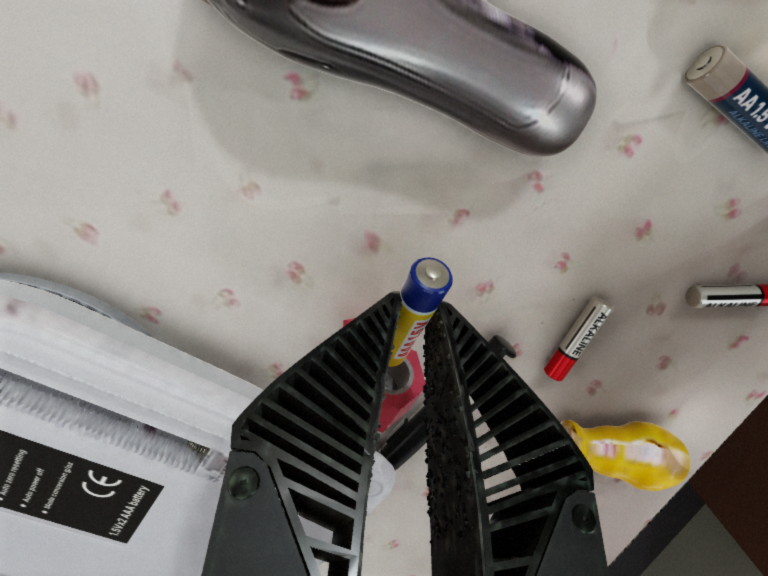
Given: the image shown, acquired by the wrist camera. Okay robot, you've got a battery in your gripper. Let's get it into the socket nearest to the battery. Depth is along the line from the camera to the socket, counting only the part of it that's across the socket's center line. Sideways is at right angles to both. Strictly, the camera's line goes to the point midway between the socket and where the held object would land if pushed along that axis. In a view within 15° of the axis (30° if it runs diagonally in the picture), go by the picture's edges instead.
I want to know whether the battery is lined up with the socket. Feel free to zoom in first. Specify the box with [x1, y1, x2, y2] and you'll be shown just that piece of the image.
[290, 290, 450, 450]
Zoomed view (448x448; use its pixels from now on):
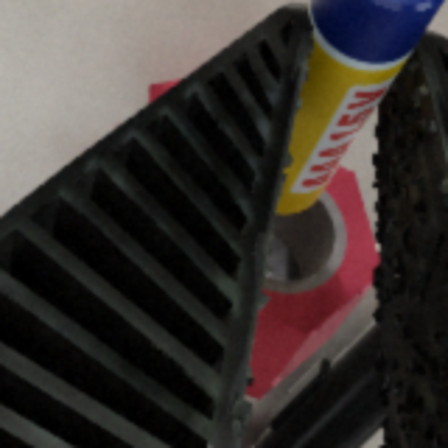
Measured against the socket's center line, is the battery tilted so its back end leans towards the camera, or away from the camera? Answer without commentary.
Towards
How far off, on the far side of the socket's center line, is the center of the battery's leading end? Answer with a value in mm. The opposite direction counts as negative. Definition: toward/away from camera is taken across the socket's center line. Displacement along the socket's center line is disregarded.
1.0
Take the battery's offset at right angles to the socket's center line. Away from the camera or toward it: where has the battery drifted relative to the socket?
Away from it
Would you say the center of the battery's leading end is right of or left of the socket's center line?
Left
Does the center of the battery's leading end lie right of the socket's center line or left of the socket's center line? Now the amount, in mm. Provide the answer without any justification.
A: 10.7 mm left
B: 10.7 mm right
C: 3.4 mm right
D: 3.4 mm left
D
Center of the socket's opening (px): [281, 228]
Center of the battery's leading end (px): [278, 173]
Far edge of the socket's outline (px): [305, 187]
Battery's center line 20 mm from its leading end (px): [325, 89]
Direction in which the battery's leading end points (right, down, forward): [-0.22, 0.53, 0.82]
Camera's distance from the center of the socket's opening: 14.3 cm
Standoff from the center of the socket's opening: 8.2 mm
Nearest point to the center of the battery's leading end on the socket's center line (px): [301, 196]
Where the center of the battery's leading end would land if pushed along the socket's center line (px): [260, 206]
